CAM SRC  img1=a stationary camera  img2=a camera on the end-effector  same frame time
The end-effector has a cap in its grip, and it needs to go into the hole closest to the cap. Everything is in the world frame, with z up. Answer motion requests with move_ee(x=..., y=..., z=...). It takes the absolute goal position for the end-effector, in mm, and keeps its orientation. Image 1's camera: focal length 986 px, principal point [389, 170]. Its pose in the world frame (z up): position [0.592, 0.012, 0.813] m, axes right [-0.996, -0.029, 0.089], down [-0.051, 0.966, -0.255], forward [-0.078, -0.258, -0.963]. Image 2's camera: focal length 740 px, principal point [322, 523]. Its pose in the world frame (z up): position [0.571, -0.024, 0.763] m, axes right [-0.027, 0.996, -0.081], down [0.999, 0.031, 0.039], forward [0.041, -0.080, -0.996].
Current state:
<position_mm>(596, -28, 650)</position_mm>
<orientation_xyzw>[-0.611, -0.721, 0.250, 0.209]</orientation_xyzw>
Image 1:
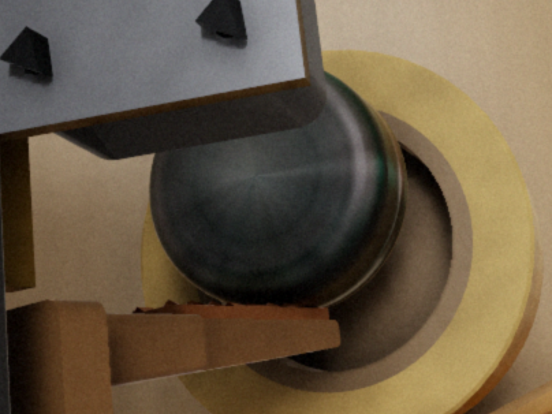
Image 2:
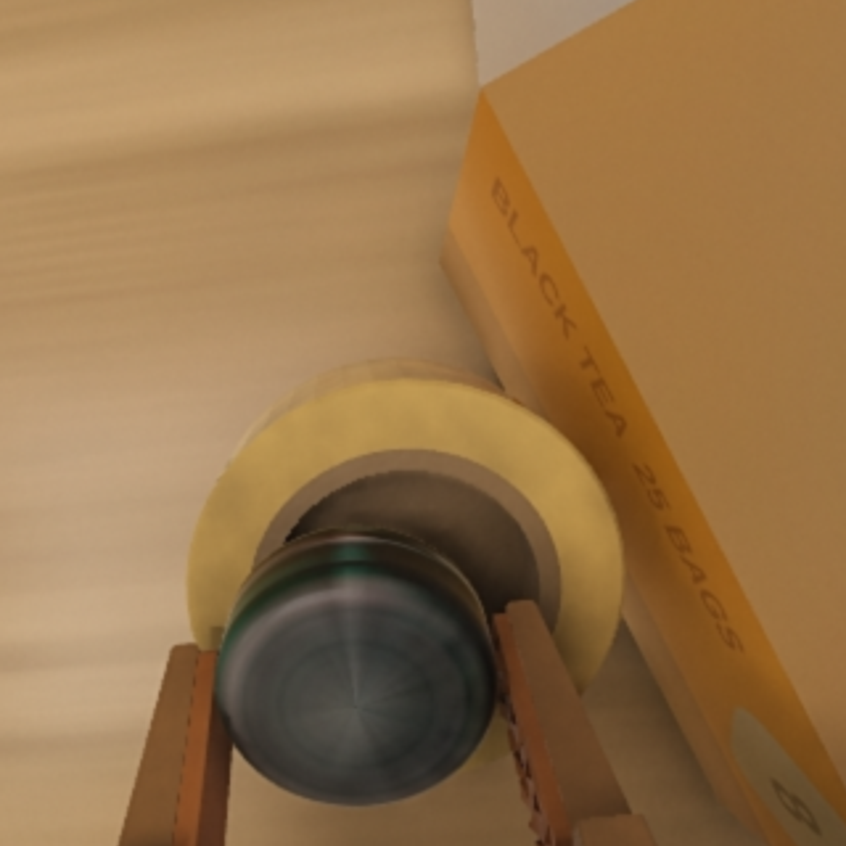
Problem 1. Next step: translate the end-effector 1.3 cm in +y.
move_ee(x=596, y=-15, z=650)

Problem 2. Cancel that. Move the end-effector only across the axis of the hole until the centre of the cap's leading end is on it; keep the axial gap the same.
move_ee(x=591, y=-20, z=651)

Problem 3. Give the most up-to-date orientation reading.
[-0.611, -0.721, 0.250, 0.209]
